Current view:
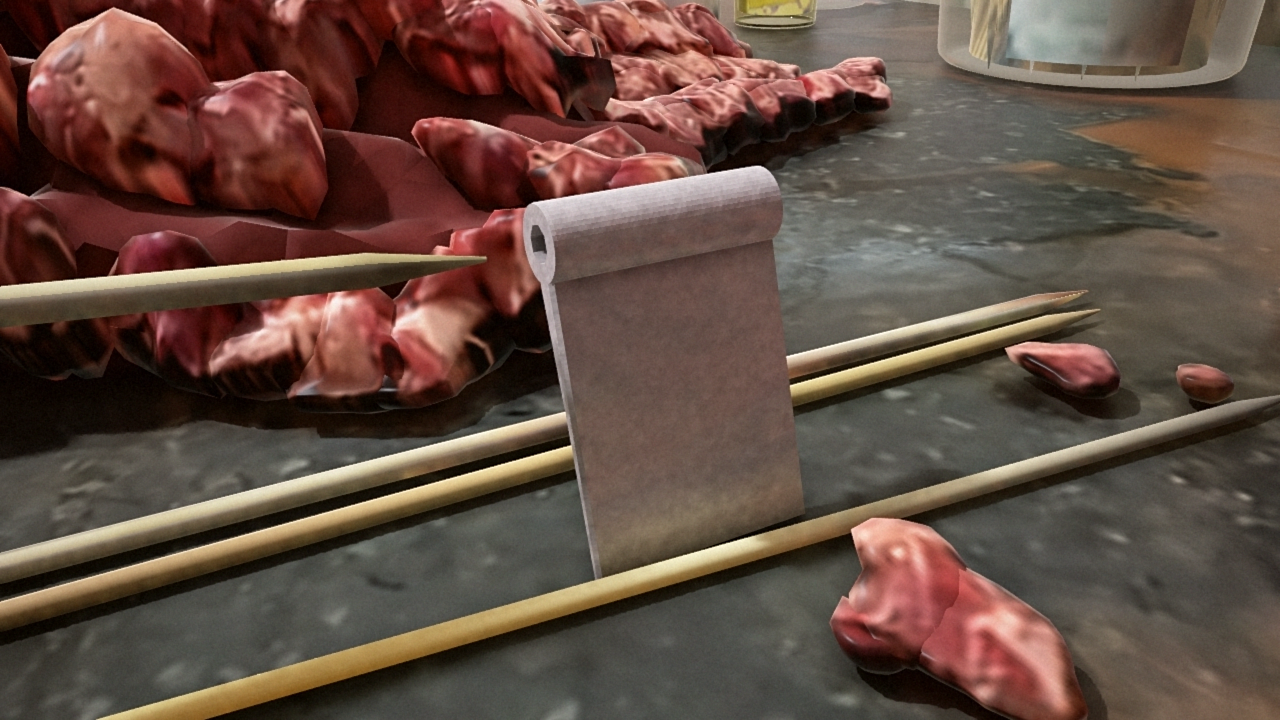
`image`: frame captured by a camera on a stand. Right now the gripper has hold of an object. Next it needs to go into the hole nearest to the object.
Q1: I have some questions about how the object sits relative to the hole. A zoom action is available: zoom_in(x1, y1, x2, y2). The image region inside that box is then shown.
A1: zoom_in(230, 60, 620, 450)
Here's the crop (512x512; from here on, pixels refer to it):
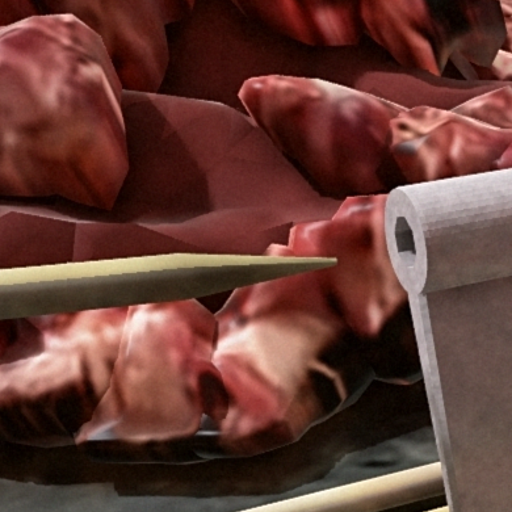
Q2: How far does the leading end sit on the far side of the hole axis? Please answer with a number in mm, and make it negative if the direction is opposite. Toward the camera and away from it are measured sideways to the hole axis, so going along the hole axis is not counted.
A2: 1.6
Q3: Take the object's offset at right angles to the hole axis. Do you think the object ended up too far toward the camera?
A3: No
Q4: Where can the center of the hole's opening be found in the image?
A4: [405, 242]
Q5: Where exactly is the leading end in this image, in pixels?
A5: [336, 261]
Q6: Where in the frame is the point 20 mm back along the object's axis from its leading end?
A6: [143, 280]
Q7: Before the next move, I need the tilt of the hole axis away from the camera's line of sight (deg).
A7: 69
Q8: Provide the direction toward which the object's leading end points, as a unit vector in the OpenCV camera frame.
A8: [0.90, -0.14, 0.42]
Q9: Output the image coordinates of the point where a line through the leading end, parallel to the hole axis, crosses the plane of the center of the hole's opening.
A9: [401, 249]
